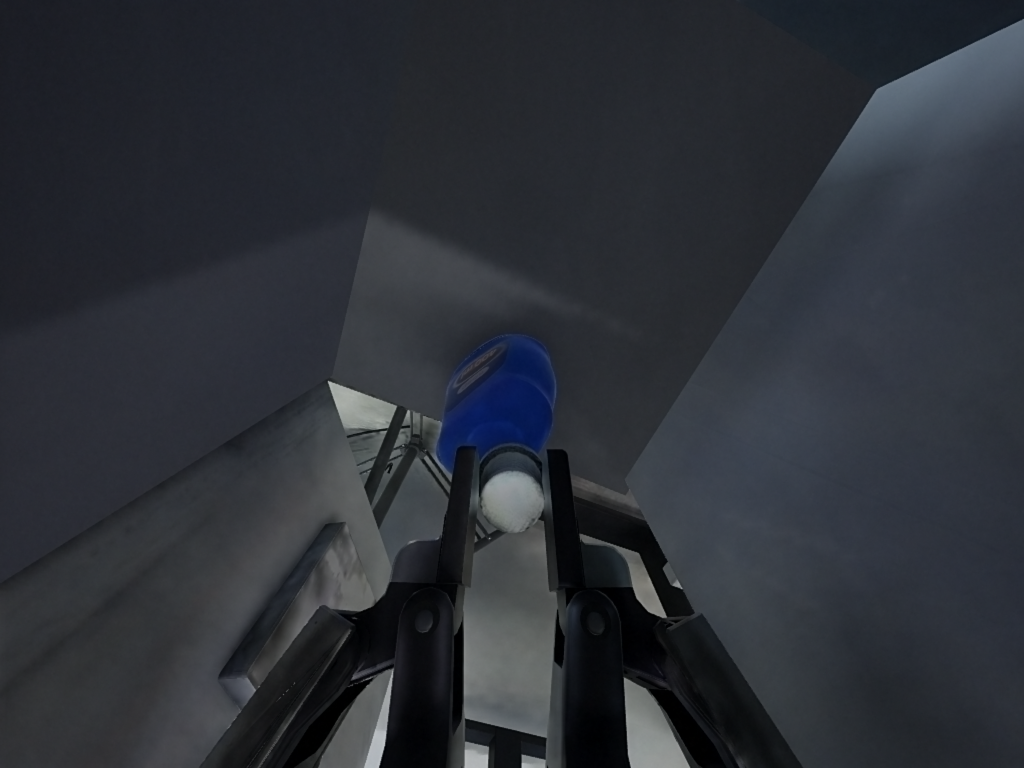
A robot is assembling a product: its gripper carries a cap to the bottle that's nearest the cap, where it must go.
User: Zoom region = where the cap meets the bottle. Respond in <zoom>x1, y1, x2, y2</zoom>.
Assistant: <zoom>450, 430, 600, 580</zoom>
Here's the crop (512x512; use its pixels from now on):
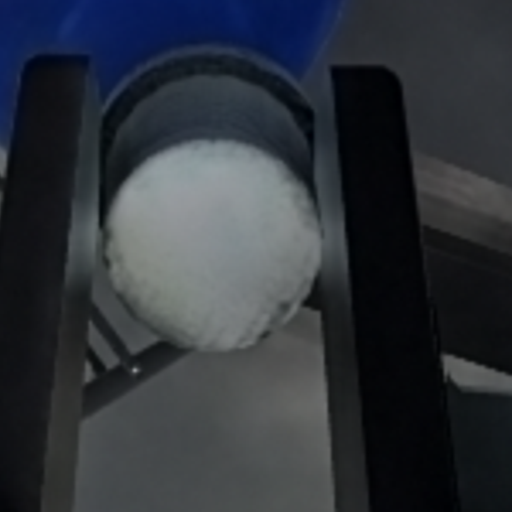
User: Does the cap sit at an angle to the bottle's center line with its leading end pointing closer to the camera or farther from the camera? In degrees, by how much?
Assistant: farther, 18.2 degrees
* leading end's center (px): x=208, y=153
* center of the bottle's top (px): x=129, y=107
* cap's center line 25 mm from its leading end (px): x=212, y=247
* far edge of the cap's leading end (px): x=200, y=266
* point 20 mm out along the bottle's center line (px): x=114, y=222
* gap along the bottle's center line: 8.6 mm
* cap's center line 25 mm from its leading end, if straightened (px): x=206, y=328
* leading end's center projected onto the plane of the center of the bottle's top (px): x=208, y=108
